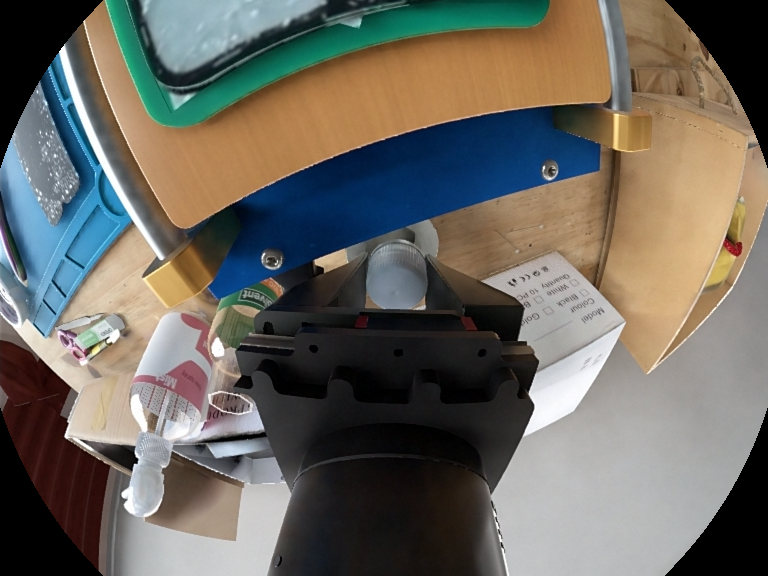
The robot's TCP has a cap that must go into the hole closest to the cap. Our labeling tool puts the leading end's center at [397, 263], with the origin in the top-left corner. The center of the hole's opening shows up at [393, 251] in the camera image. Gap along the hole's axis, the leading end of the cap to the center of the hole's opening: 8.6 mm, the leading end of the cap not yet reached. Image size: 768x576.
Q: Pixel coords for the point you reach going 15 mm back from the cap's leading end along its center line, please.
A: [397, 279]
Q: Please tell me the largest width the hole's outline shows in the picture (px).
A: 57
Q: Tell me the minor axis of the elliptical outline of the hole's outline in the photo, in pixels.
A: 48
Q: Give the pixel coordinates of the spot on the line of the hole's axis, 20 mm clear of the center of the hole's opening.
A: [401, 271]
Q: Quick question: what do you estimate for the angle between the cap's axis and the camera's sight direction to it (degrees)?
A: 33
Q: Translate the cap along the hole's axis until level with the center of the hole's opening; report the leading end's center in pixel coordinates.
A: [394, 256]
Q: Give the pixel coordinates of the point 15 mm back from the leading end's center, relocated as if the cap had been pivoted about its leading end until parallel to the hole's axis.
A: [403, 279]
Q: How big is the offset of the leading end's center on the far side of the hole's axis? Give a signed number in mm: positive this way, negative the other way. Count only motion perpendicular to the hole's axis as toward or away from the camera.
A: +2.9
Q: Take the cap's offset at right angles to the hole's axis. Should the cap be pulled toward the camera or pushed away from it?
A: pulled
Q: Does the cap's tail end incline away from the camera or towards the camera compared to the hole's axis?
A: towards
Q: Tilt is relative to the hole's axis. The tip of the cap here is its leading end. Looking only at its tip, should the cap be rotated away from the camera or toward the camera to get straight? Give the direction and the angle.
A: Toward the camera, 5°
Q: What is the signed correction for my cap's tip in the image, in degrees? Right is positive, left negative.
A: -12°
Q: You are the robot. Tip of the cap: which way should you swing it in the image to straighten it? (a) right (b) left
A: b
